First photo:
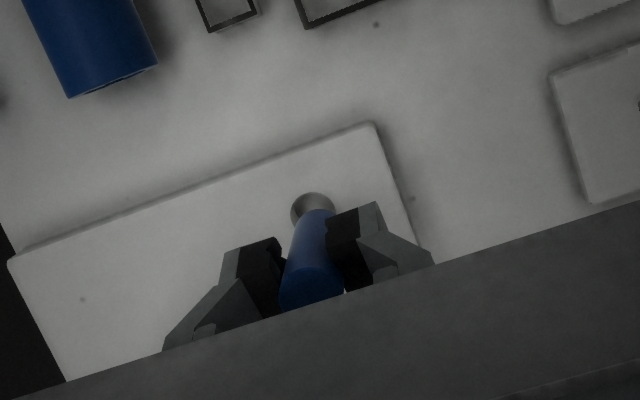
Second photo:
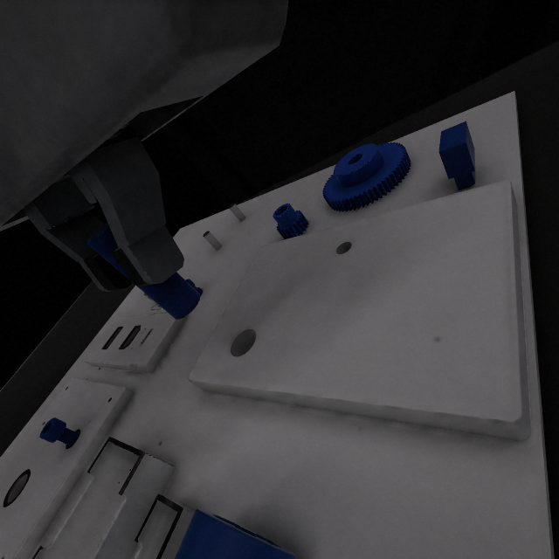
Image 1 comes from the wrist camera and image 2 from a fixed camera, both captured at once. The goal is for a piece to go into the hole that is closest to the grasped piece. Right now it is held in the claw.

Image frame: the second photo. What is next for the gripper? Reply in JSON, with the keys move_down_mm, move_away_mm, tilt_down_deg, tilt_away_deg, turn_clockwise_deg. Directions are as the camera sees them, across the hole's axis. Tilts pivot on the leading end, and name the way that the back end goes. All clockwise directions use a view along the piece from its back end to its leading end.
{"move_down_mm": -4.6, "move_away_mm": -3.9, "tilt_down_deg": 1, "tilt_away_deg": 0, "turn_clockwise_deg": 0}

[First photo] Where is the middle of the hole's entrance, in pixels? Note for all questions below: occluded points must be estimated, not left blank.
[313, 214]

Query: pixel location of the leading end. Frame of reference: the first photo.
[320, 232]

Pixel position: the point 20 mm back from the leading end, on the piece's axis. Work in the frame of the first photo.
[316, 255]

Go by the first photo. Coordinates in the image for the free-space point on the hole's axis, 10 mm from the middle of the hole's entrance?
[311, 222]

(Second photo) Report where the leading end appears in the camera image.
[187, 306]

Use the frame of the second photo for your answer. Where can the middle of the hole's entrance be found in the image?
[243, 342]

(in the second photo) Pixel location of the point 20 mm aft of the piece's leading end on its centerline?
[156, 278]

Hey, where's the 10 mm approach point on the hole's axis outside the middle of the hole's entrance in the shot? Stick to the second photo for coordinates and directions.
[230, 331]

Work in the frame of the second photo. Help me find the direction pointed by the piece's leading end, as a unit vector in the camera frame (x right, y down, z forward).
[0.54, 0.67, 0.51]

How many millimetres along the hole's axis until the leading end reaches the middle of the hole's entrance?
35.0 mm

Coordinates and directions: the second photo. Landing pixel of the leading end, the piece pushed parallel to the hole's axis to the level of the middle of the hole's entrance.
[234, 346]

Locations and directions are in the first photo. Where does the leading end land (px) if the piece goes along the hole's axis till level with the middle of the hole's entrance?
[324, 203]
